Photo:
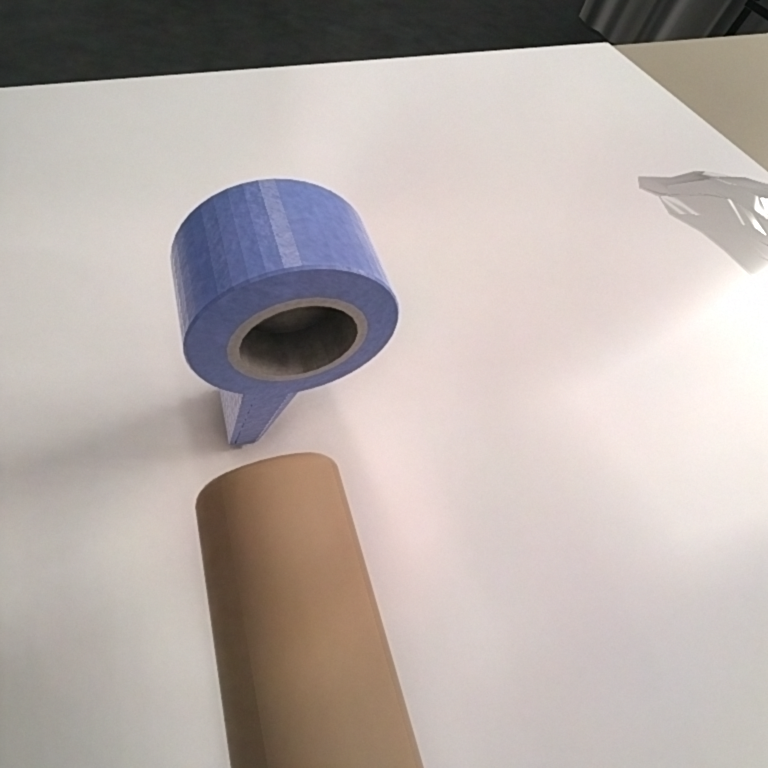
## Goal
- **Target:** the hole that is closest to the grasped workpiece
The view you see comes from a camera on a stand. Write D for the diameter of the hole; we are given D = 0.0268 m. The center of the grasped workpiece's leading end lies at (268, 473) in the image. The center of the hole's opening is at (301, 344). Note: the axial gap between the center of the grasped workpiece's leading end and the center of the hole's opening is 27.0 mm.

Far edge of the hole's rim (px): (304, 373)
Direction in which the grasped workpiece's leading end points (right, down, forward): [-0.32, -0.87, 0.37]
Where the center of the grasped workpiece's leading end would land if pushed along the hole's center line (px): (242, 355)
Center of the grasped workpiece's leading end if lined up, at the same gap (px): (333, 455)

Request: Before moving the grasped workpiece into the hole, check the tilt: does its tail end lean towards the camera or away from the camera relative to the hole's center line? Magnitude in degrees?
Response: Away, 1.8°

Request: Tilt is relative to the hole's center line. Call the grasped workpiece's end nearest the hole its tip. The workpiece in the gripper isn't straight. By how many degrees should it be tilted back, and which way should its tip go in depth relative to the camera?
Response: 1.8°, tip away from the camera

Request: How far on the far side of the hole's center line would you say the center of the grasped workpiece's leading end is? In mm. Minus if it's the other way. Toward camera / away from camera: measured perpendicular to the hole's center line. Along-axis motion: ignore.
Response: -0.8

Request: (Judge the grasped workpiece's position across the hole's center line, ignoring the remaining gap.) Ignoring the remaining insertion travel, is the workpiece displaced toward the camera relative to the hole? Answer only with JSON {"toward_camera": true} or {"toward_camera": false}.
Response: {"toward_camera": true}

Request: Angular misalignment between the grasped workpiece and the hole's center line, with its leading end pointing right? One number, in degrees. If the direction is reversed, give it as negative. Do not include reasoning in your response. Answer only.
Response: 0.3
